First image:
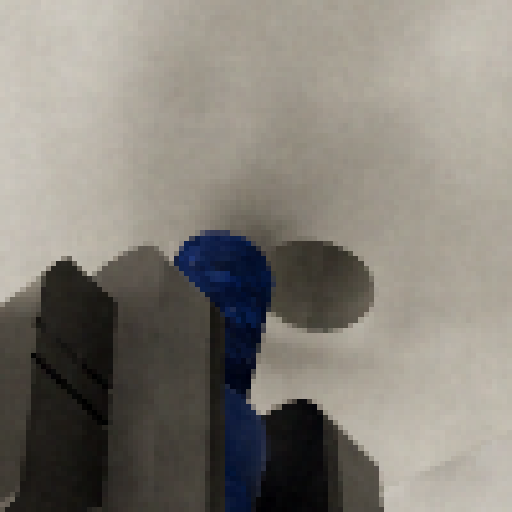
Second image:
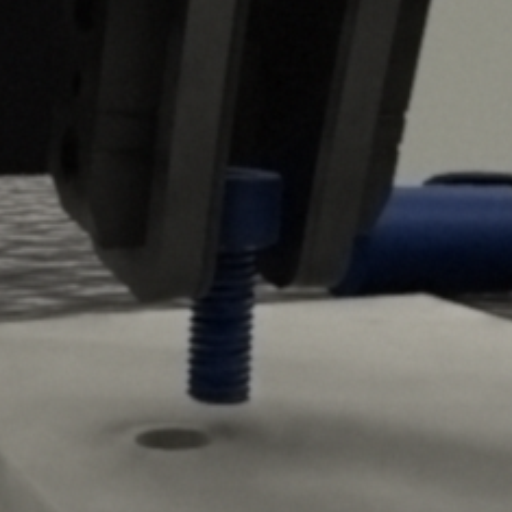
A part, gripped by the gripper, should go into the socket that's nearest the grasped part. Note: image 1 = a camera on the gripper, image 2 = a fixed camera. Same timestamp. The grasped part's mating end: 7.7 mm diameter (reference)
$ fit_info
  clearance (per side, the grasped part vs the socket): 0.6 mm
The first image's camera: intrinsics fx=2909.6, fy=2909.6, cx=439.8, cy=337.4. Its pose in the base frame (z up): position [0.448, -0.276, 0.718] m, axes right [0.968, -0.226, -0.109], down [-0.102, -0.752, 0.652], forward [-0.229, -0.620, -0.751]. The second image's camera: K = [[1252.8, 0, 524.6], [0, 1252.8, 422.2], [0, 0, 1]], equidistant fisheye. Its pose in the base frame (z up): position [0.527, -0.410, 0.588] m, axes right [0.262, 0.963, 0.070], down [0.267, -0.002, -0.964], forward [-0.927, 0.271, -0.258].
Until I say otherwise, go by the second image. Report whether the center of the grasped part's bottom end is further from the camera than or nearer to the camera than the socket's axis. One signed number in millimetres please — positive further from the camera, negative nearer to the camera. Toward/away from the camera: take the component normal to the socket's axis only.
5
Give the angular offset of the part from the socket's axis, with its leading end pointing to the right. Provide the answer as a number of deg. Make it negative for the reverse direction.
-1
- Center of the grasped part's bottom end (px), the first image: (224, 271)
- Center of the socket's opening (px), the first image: (314, 287)
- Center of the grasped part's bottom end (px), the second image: (218, 397)
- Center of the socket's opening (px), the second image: (174, 437)
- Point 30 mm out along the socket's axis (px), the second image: (177, 174)
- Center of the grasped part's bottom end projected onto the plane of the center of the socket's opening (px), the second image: (217, 425)
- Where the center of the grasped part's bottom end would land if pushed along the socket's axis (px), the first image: (231, 242)
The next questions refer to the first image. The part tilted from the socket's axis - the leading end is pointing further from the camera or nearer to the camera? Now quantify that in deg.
2° further
